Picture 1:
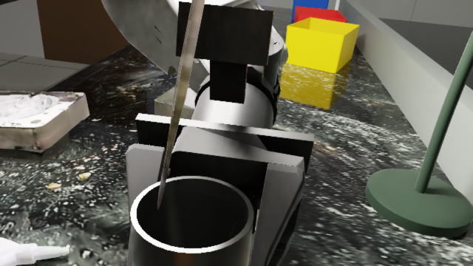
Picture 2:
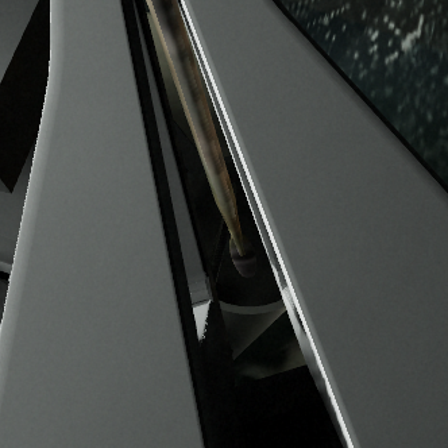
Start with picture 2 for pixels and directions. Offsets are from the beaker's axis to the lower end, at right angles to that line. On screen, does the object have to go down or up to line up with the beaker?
Up
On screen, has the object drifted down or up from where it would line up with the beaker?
Down
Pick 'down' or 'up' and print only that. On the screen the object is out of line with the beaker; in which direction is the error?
down
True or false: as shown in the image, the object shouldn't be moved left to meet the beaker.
False
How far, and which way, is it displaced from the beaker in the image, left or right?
0.9 mm right
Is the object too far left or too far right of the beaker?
right
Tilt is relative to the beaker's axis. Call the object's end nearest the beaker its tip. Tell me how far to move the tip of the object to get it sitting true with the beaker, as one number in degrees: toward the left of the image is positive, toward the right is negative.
17°
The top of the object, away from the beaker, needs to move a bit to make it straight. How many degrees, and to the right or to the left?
17° to the right
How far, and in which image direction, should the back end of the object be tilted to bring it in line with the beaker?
17° to the right
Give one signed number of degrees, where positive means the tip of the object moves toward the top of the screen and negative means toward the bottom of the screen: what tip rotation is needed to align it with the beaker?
10
